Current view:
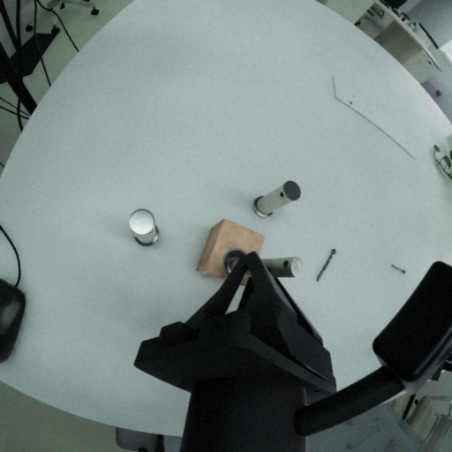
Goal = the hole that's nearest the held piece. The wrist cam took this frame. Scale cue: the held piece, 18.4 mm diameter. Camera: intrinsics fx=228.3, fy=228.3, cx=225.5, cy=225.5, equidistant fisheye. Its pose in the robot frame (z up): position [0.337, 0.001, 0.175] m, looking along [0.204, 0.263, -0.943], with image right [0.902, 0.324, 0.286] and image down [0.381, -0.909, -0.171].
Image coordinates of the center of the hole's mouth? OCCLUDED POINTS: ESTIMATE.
[236, 262]
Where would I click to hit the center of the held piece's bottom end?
[234, 268]
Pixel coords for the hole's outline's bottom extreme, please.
[236, 275]
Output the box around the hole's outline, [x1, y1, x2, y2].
[224, 249, 248, 274]
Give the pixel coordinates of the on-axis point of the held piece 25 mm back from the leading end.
[256, 268]
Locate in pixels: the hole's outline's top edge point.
[236, 249]
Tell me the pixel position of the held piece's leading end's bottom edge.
[234, 279]
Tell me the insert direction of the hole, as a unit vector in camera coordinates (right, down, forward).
[-0.29, 0.17, 0.94]
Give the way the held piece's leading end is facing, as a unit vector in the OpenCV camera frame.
[-0.61, 0.15, 0.78]
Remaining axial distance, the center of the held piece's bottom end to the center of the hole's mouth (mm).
Can't tell exactly from this far: about 0 to 13 mm. A closer look would help.
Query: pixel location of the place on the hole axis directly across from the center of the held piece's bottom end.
[237, 262]
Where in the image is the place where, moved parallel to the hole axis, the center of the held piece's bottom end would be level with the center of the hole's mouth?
[233, 268]
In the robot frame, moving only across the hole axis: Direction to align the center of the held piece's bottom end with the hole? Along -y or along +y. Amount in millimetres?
6 mm +y
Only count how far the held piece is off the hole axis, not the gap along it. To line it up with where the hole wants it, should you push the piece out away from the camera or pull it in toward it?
Push out
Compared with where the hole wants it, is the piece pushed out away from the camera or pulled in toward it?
Pulled in
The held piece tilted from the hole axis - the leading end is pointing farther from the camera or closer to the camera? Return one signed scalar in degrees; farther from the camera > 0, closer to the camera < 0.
-21
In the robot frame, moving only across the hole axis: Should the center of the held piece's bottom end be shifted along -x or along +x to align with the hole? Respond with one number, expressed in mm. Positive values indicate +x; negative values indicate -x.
1
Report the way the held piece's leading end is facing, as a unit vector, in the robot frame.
[-0.34, -0.13, -0.93]
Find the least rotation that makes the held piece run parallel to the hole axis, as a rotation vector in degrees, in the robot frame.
[7, -20, 0]
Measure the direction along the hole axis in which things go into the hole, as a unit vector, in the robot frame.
[0.00, 0.00, -1.00]
